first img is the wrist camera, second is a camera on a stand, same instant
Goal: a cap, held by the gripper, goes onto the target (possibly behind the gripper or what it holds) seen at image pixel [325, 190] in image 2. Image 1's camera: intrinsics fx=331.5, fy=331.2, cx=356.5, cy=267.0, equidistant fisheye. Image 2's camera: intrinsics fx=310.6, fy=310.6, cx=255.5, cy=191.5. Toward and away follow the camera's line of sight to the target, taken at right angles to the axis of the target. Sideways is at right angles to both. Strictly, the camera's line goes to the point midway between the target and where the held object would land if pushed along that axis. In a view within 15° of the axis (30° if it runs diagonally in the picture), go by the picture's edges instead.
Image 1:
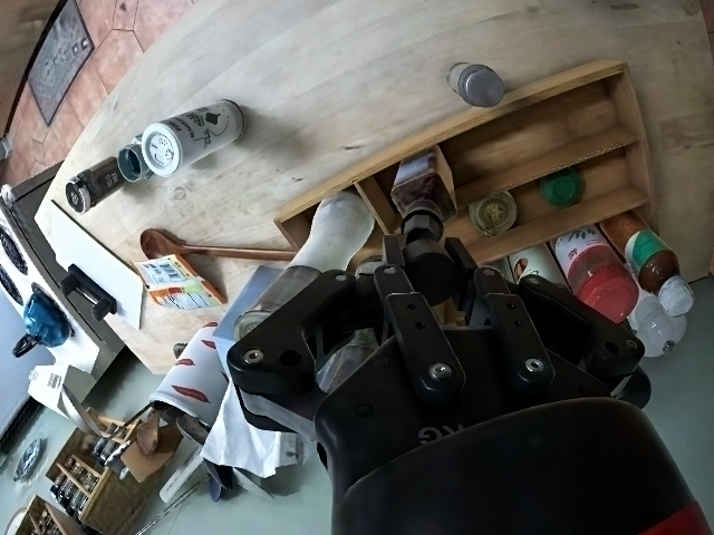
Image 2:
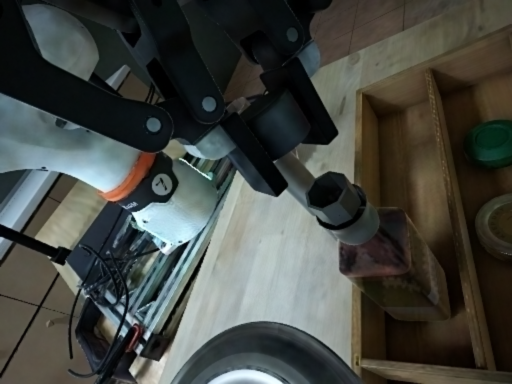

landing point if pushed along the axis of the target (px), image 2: [319, 184]
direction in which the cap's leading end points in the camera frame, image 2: [0.58, 0.72, 0.39]
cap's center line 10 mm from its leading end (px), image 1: [426, 273]
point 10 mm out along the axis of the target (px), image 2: [314, 178]
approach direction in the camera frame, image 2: [0.61, 0.53, 0.59]
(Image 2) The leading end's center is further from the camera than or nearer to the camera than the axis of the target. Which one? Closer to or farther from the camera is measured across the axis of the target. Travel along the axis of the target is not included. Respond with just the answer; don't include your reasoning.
further
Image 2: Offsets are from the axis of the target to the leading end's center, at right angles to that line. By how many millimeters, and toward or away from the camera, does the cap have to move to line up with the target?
5.9 mm toward the camera.
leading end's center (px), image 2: [282, 143]
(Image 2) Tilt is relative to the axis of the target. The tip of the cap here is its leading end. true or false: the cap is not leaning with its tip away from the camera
true
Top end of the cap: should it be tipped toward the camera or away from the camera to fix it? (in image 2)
toward
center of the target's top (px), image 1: [420, 241]
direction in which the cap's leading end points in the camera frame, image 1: [0.00, -0.42, 0.91]
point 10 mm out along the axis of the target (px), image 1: [419, 250]
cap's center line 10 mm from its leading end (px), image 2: [269, 123]
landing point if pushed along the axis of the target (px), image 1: [425, 233]
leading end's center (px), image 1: [422, 264]
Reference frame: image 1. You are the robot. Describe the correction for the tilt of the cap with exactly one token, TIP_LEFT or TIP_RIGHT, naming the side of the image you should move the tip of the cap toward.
TIP_RIGHT
